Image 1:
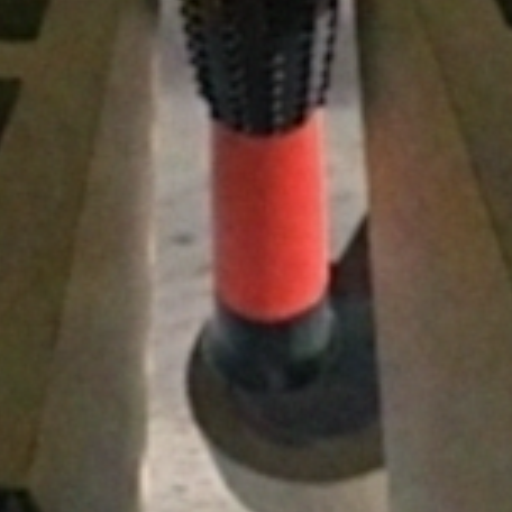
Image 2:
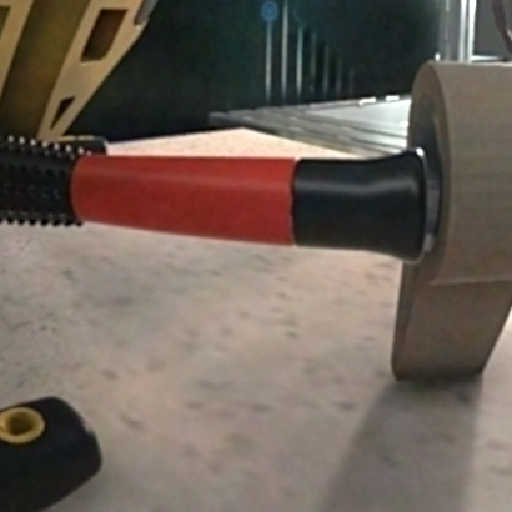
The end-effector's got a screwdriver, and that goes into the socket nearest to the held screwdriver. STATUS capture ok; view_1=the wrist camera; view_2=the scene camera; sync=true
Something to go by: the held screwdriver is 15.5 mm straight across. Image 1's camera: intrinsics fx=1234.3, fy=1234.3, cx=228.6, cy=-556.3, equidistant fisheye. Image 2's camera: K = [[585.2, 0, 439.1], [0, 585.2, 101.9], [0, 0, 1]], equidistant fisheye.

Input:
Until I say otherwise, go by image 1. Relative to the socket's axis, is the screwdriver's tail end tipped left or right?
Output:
right
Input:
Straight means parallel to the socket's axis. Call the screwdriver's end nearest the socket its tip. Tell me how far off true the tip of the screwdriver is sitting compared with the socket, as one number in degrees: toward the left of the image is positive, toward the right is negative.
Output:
7°
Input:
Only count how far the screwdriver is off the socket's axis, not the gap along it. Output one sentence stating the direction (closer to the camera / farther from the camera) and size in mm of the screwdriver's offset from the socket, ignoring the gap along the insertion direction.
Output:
The screwdriver is 4.3 mm farther from the camera.
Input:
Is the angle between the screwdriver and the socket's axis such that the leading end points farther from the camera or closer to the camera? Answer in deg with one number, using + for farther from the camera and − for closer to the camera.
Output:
2
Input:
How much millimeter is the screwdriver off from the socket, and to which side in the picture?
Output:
4.8 mm to the left
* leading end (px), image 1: (271, 345)
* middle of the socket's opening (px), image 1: (321, 367)
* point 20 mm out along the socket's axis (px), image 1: (300, 285)
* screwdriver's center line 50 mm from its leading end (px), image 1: (263, 87)
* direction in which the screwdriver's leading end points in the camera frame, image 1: [0.04, 0.94, 0.34]
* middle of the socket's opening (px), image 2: (424, 172)
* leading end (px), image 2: (425, 206)
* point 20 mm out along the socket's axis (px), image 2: (281, 172)
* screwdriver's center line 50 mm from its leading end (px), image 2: (78, 187)
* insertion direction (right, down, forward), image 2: [0.97, 0.02, 0.23]
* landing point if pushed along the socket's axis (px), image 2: (431, 206)
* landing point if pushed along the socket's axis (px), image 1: (272, 348)
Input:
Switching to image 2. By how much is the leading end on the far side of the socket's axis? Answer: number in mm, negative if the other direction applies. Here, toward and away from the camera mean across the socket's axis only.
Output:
-4.4
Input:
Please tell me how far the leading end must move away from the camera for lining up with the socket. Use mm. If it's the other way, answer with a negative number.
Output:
4.4
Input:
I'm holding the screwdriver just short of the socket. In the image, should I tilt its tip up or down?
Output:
Up
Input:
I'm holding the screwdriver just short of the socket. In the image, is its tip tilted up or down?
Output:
Down
